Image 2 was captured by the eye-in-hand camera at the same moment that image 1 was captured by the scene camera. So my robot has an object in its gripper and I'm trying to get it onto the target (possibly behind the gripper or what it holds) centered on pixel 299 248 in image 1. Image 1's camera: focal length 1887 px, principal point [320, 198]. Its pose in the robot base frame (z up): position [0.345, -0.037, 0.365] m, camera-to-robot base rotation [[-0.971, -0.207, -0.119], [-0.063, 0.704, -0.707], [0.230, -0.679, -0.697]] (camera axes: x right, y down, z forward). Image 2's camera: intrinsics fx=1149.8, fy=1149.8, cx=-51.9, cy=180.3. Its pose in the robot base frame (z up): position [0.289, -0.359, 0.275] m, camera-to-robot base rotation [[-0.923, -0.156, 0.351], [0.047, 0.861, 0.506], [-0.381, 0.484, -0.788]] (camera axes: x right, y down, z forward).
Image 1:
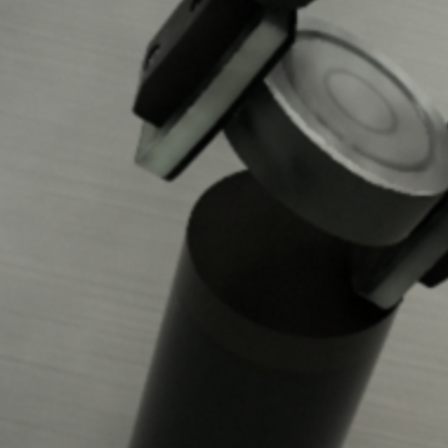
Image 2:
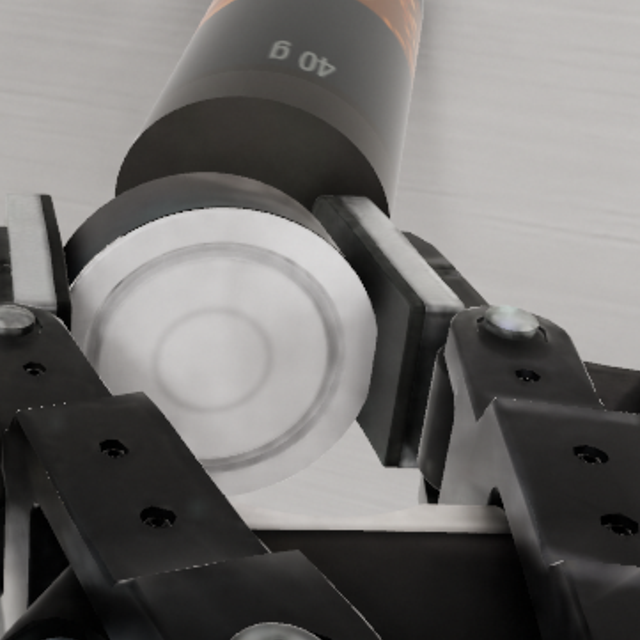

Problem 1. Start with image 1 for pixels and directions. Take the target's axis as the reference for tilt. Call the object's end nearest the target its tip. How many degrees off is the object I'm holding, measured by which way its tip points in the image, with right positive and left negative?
-19°

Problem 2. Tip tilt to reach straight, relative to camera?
14° away from the camera.

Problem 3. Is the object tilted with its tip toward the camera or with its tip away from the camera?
It's tilted 14° with its tip toward the camera.

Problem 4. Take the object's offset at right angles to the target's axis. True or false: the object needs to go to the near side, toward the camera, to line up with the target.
False

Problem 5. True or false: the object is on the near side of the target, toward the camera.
True
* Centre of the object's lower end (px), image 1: [316, 154]
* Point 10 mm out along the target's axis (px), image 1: [312, 210]
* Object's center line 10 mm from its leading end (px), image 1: [351, 112]
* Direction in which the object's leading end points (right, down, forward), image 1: [-0.57, 0.67, 0.47]
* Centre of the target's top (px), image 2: [246, 219]
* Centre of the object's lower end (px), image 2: [194, 314]
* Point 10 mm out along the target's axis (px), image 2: [233, 255]
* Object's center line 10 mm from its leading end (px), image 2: [208, 350]
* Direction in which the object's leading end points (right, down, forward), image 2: [0.02, -0.35, 0.94]
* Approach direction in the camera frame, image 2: [0.38, -0.48, 0.79]
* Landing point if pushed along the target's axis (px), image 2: [228, 222]
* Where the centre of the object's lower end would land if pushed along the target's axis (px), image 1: [285, 249]
